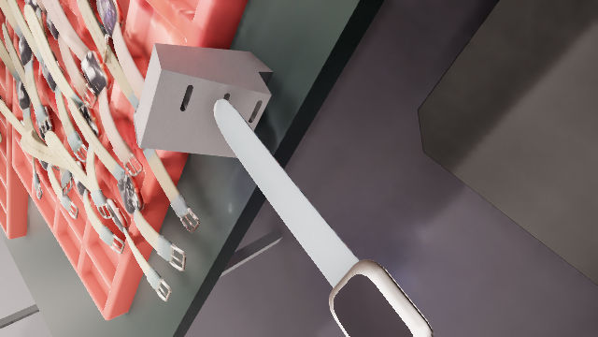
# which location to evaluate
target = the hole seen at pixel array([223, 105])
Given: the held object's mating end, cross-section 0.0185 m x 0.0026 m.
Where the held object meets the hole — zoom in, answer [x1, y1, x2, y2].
[180, 70, 300, 190]
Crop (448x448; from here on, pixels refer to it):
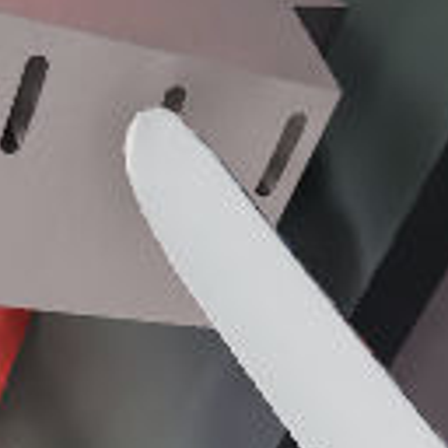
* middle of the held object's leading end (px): x=135, y=127
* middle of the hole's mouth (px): x=160, y=132
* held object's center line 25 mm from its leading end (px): x=201, y=217
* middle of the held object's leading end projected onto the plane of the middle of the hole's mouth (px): x=125, y=104
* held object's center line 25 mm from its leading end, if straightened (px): x=172, y=220
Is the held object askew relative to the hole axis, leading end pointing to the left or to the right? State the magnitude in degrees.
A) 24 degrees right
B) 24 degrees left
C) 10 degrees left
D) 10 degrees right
C
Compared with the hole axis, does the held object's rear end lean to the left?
no
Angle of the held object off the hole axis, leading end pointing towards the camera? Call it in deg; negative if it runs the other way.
5
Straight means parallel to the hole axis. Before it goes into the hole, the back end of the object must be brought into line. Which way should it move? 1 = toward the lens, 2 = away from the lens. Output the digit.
1
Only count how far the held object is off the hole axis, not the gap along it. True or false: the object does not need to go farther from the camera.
False
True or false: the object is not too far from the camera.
True
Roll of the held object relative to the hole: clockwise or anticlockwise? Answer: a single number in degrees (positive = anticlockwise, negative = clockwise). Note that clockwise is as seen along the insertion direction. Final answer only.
-1
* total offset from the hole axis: 9 mm
